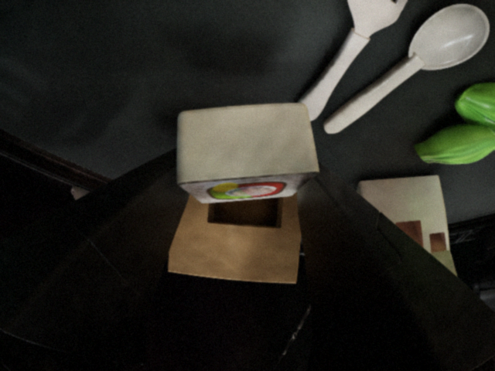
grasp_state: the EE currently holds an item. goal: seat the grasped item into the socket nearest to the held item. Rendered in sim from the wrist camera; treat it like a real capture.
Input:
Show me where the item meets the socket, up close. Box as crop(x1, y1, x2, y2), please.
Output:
crop(170, 100, 320, 250)
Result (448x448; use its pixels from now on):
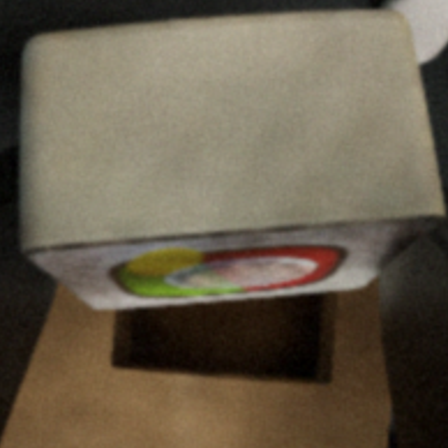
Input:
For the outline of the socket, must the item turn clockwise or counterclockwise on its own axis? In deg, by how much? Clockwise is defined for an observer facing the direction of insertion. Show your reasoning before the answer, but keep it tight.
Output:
Across its leading end, its midline runs from [91, 233] to [353, 212]
Matched to the socket, that would run from [92, 213] to [354, 233]
So it's rolled about 9° counterclockwise
Answer: 9° clockwise
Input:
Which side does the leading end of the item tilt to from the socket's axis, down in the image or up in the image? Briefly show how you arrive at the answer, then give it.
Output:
Leading end at [222, 222]
30 mm back along its center line: [220, 142]
If it were straight, that would be at [217, 167]
The difference has a component of 24.9 px up in the image
At about 10.05 px/mm, that's 24.9 / 10.05 = 2.5 mm
Its back end leans asin(2.5 / 30) = 5° that way, so its leading end points down in the image
Answer: Down
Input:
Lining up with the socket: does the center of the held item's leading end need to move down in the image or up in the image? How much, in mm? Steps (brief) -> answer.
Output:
Leading end at [222, 222], socket at [225, 311]
Gap along the axis ≈ 27.5 mm
Pushed straight in, it lands at [224, 250]
Its miss has a component of 60.9 px up in the image
Scale that way ≈ 5.67 px/mm
Offset = 60.9 / 5.67 = 10.7 mm
Answer: 10.7 mm down
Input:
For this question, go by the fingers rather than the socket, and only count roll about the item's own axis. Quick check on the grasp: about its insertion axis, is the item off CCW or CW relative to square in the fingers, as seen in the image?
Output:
CCW
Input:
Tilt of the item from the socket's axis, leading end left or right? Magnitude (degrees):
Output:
0°
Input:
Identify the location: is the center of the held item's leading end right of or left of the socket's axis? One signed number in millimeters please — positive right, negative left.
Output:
-0.2
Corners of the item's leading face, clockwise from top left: [89, 160], [343, 140], [362, 289], [94, 311]
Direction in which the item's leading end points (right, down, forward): [-0.01, 0.21, 0.98]
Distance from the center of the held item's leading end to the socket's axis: 10.7 mm
